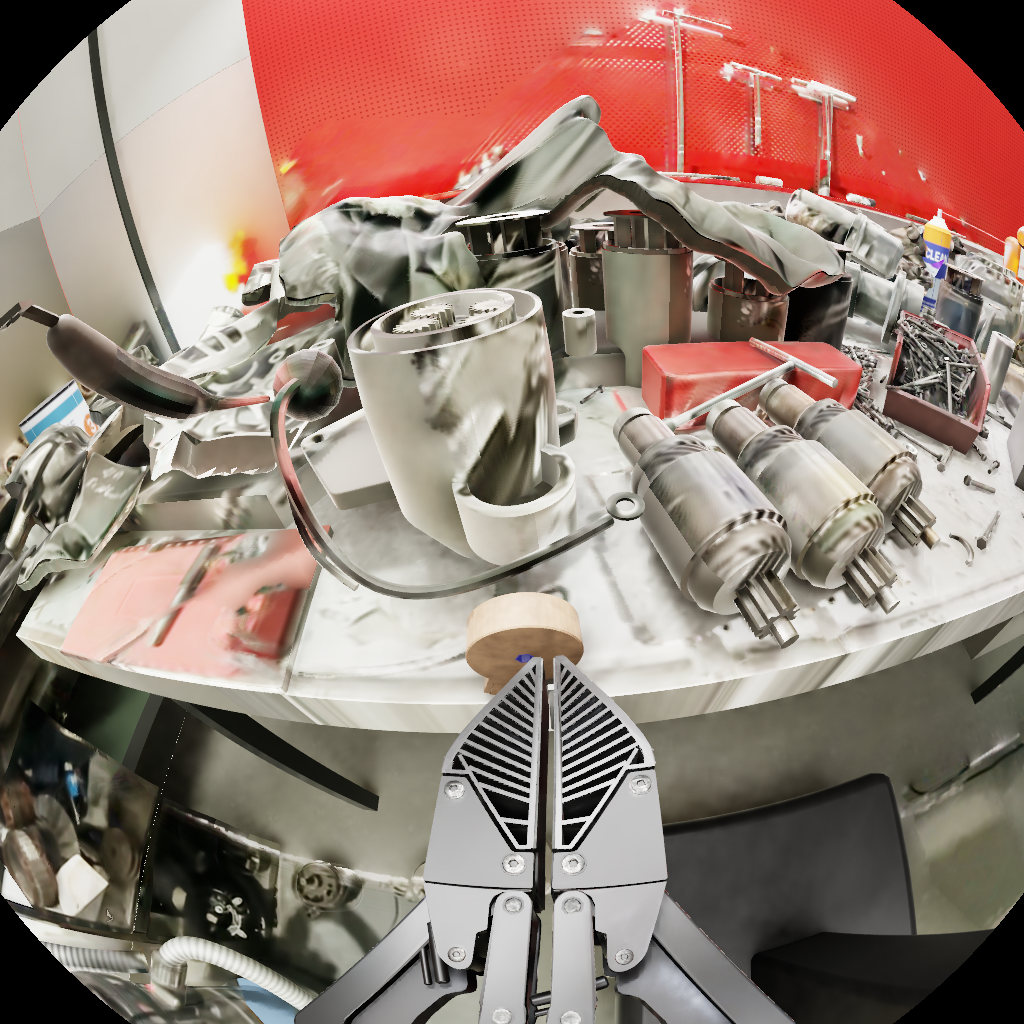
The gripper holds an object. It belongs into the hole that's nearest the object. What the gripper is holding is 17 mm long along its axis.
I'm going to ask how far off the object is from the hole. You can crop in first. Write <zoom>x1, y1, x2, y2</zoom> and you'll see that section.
<zoom>500, 620, 600, 720</zoom>
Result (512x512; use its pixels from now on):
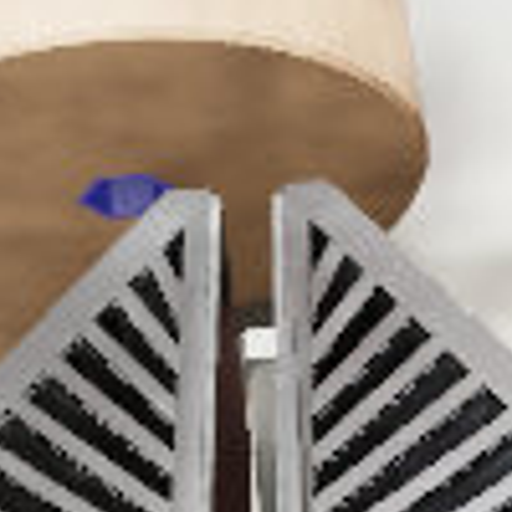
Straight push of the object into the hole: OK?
Not yet. Tilt the object's rear end 11 deg further from the camera, pivoting on its leading end. Move the object 9 mm to the left and 3 mm nearer to the camera. Then push it straight in.
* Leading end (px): (265, 347)
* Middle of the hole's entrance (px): (127, 196)
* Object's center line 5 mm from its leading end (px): (270, 405)
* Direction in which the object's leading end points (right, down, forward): [-0.01, -0.52, 0.85]
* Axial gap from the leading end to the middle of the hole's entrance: 12 mm
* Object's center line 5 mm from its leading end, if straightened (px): (271, 411)
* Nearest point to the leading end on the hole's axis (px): (137, 342)
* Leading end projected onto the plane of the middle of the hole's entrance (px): (251, 202)
